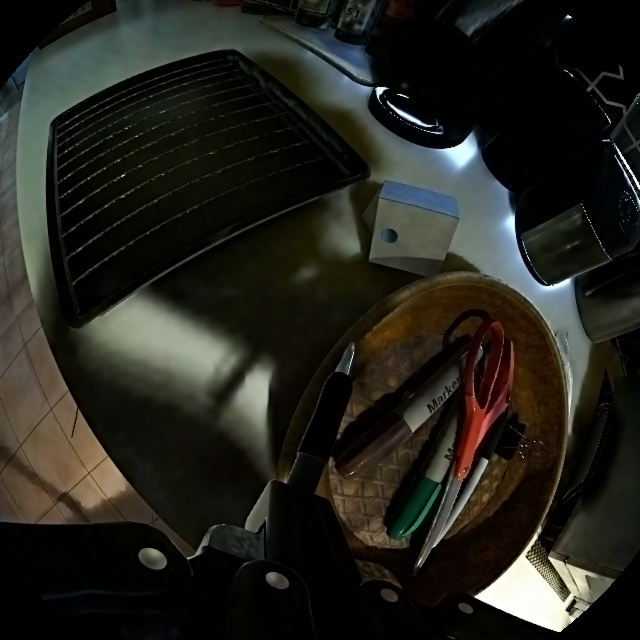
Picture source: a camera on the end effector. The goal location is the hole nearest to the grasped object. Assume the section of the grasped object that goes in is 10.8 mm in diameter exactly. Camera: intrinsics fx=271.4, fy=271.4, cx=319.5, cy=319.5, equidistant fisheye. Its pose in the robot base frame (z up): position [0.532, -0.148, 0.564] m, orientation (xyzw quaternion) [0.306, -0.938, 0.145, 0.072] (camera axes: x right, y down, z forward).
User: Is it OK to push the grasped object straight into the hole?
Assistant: No. Shift the grasped object 2.7 mm to the right and 5.5 mm further from the camera. Then slide it straight in.

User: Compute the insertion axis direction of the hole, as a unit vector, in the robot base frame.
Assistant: [0.16, -0.93, -0.32]

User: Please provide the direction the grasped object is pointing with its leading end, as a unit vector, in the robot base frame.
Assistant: [0.14, -0.94, -0.31]

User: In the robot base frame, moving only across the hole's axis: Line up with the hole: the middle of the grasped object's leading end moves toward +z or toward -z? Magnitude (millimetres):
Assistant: -z, 4.1 mm

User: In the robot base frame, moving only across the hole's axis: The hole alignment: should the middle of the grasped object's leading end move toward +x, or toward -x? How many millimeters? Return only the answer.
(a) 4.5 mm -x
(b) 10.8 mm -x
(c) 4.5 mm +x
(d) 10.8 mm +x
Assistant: a

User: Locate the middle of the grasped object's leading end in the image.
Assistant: [353, 344]

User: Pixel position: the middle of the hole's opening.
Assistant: [389, 235]

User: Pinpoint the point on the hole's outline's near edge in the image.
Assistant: [391, 228]

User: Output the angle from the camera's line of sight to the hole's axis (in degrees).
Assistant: 32°

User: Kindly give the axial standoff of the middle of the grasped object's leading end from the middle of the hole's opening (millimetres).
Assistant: 92.8 mm

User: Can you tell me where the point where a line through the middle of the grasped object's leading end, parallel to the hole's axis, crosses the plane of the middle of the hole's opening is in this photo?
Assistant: [386, 227]

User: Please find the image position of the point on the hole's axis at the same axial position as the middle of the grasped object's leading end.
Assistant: [357, 352]

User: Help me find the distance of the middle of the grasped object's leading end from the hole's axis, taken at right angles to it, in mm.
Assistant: 6.1 mm
